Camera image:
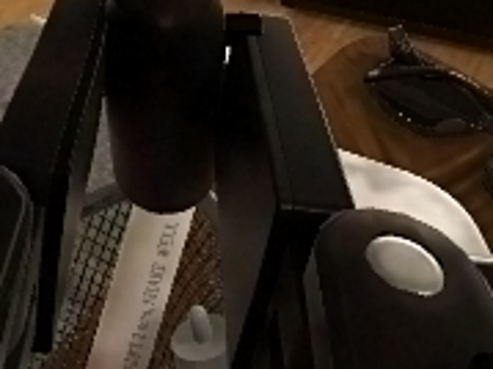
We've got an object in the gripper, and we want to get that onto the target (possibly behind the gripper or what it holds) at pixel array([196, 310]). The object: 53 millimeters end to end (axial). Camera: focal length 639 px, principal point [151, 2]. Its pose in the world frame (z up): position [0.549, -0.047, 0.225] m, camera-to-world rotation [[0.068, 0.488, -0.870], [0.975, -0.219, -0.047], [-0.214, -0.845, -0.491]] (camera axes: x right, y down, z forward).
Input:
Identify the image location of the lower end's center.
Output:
[165, 162]
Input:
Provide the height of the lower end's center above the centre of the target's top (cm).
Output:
4.55 cm
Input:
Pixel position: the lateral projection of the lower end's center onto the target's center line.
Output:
[150, 156]
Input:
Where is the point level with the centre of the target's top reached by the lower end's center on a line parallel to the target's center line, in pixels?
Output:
[209, 318]
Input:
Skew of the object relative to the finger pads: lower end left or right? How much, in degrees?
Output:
Right, 6°
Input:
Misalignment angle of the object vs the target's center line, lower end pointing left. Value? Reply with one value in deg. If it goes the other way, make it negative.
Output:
6
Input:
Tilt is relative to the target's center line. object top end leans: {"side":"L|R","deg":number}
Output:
{"side":"R","deg":6}
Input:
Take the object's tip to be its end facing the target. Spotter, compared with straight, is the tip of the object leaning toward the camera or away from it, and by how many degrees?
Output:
Away from the camera, 24°
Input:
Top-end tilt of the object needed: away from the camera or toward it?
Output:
The top end needs tilting 24° away from the camera.
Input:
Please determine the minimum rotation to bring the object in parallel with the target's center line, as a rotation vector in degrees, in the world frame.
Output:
[9, -23, 0]
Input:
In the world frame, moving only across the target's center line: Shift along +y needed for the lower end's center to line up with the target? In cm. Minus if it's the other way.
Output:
-0.25
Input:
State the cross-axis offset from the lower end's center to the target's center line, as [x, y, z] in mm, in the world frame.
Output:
[-2.3, -2.5, 0.0]
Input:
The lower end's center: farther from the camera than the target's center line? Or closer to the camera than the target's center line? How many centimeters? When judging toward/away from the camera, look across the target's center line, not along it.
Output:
Closer, 0.26 cm
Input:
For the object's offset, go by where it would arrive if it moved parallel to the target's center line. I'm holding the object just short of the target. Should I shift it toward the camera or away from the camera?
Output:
I should shift it away from the camera.
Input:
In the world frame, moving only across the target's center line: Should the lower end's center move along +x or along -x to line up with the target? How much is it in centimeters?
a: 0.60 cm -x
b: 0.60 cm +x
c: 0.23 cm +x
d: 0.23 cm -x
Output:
d
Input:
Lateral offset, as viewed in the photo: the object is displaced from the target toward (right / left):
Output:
Right
